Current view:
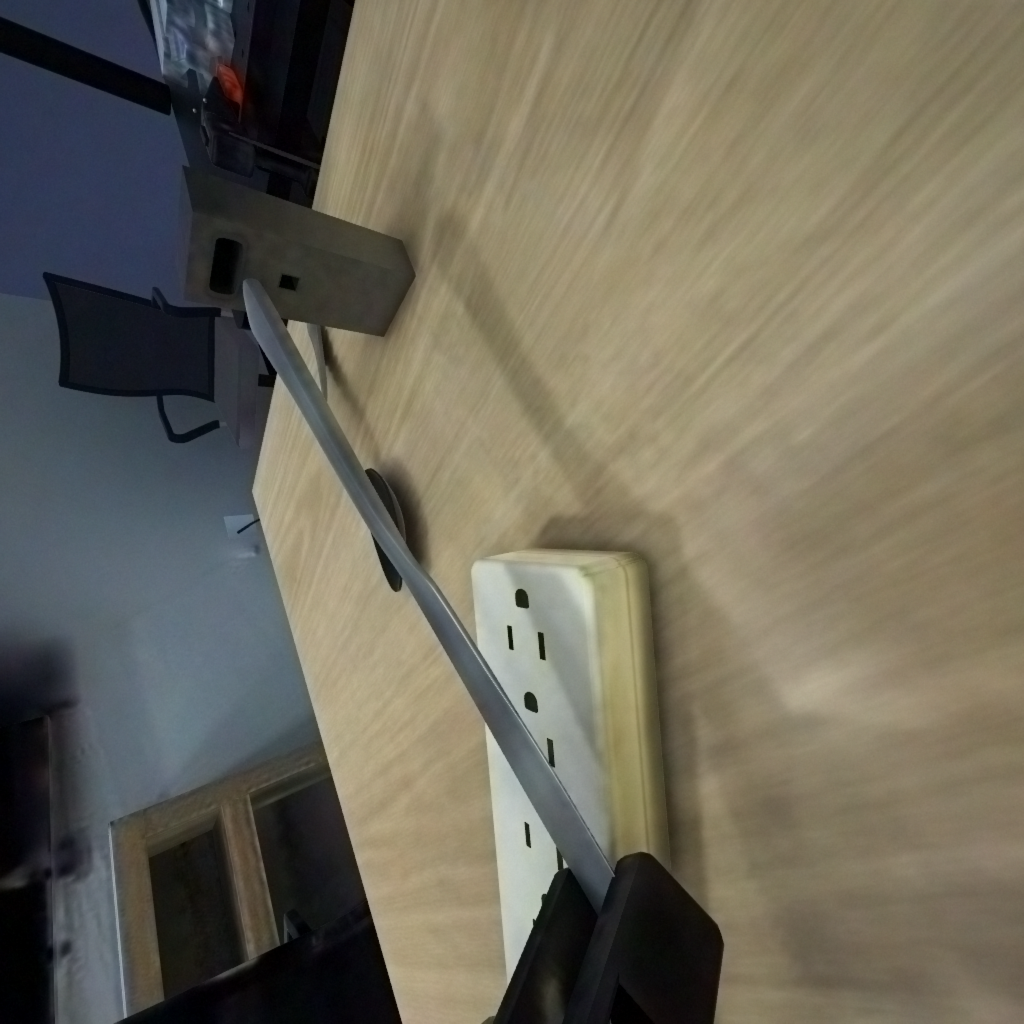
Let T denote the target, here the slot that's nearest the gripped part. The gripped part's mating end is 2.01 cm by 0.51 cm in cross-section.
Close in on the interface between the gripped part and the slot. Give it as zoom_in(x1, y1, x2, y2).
zoom_in(140, 150, 490, 500)
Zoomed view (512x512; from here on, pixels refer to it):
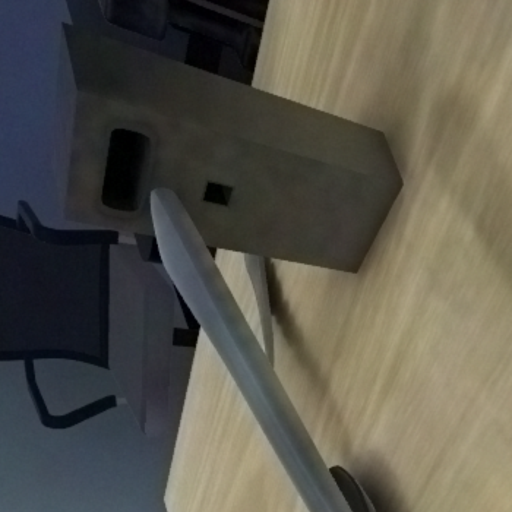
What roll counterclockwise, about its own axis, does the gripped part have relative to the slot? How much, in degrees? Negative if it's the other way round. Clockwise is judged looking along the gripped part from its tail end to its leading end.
13
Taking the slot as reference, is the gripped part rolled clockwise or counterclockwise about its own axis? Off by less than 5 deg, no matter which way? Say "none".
Counterclockwise
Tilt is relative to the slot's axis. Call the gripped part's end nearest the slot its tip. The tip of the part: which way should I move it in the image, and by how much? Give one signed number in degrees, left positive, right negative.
-10°
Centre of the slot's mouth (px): (126, 172)
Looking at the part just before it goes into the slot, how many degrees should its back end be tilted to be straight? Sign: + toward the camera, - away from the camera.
-7°
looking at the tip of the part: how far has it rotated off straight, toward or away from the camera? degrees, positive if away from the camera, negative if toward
+7°
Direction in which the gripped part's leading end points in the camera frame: [-0.54, -0.78, 0.32]
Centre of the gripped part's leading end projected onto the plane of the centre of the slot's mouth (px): (144, 157)
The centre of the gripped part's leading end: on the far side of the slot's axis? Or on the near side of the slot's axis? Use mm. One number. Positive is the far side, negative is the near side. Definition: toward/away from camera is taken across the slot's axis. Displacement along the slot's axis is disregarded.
-4.3
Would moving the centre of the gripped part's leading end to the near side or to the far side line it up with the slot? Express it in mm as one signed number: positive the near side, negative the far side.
-4.3
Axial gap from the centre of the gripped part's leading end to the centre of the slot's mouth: 17.0 mm
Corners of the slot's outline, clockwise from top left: (112, 125), (154, 137), (139, 214), (100, 206)
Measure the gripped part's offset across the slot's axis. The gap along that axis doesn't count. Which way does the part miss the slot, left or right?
right
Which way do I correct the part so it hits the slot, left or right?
left
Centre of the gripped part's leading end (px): (157, 209)
